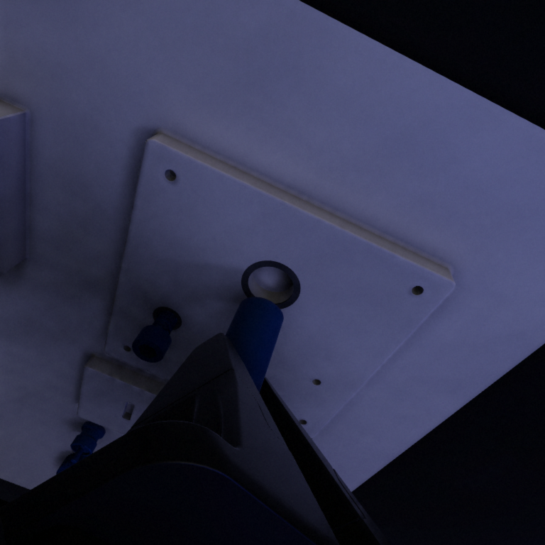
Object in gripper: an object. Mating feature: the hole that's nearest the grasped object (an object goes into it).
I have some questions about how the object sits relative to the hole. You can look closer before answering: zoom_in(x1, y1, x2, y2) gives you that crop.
zoom_in(170, 250, 330, 410)
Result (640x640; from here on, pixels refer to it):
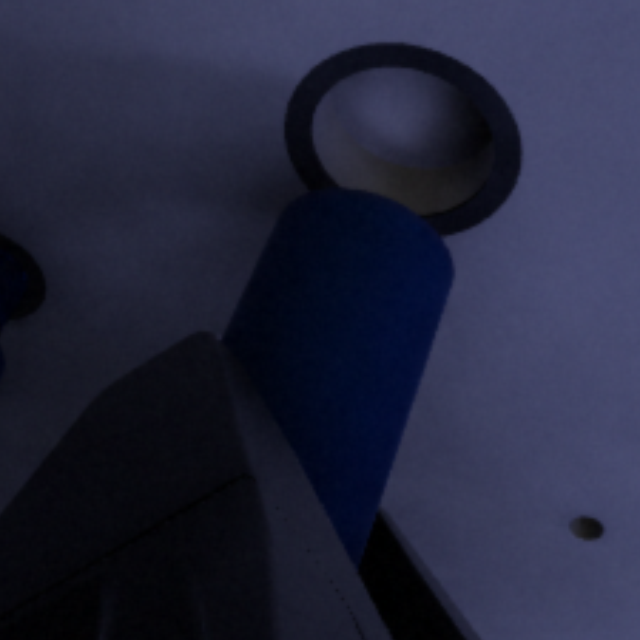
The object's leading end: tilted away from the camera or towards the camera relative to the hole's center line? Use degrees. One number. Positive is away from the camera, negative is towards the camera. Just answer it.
-8.4
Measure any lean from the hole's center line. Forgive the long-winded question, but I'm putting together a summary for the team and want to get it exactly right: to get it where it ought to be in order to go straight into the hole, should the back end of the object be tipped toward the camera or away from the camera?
Toward
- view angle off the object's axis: 50.1°
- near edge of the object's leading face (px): (382, 191)
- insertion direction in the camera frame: [0.17, -0.55, 0.82]
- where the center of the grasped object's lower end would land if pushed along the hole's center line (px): (390, 170)
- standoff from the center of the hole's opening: 11.8 mm
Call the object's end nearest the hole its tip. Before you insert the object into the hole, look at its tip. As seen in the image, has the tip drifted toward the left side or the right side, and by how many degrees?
The right side, 3.5 degrees
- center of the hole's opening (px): (401, 145)
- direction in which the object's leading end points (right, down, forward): [0.26, -0.64, 0.72]
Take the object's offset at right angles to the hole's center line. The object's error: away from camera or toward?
Away from the camera.
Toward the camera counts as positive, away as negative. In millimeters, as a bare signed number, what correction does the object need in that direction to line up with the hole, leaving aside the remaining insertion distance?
3.2
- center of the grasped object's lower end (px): (365, 251)
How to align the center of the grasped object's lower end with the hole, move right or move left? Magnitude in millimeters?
right, 0.3 mm
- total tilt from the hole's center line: 9.1°
